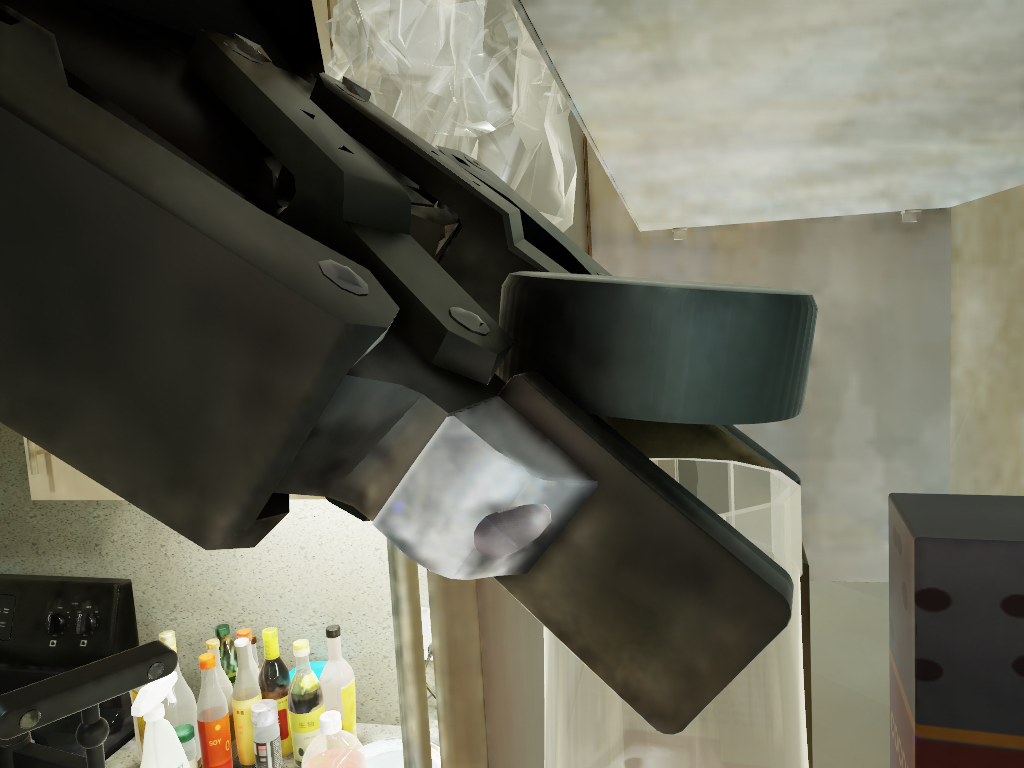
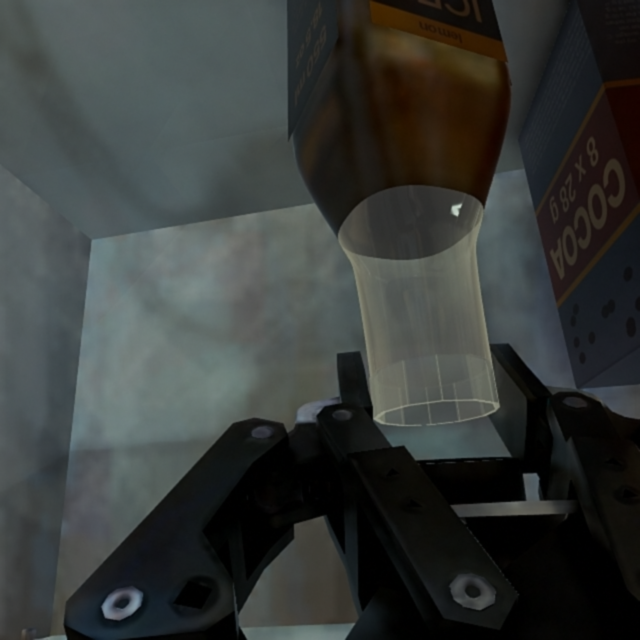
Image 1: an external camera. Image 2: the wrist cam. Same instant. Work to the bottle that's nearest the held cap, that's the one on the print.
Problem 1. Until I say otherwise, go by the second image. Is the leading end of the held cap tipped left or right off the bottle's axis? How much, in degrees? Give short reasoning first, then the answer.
Leading end at (440, 460)
10 mm back along its center line: (444, 499)
If it were straight, that would be at (445, 499)
The difference has a component of 1.5 px left
At about 3.86 px/mm, that's 1.5 / 3.86 = 0.4 mm
Its tail end leans asin(0.4 / 10) = 2° that way, so its leading end points right
=> 2 degrees right
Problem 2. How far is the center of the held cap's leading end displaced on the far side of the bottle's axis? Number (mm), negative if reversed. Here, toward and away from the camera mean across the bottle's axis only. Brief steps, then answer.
The second image: leading end at (440, 460), bottle at (435, 414)
The first image: leading end at (643, 392), bottle at (663, 483)
Let g be the gap along the axis, d the offset away from the second image's camera, and s the offset to the right in the second image
s ≈ -0.4 mm
In the second image it looks 12.2 mm out along the axis: 0.98 g + 0.18 d = 12.2
In the first image it looks -2.4 mm across the axis (right is positive): 1.0 d = -2.4
Solving: g = 12.9 mm, d = -2.4 mm
=> -2.4
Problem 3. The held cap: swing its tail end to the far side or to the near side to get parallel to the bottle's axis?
Near side
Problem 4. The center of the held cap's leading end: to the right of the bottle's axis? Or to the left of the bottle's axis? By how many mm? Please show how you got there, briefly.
Leading end at (440, 460), bottle at (435, 414)
Gap along the axis ≈ 12.9 mm
Pushed straight on, it lands at (434, 412)
Its miss has a component of 1.6 px left
Scale that way ≈ 3.64 px/mm
Offset = 1.6 / 3.64 = 0.4 mm
=> 0.4 mm left
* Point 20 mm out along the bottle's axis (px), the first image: (659, 340)
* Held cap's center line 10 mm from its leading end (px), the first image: (650, 320)
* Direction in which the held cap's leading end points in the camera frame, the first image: [-0.07, 0.98, 0.17]
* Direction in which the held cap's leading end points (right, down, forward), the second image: [-0.05, -0.97, 0.23]
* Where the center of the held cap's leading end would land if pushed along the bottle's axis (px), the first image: (646, 484)
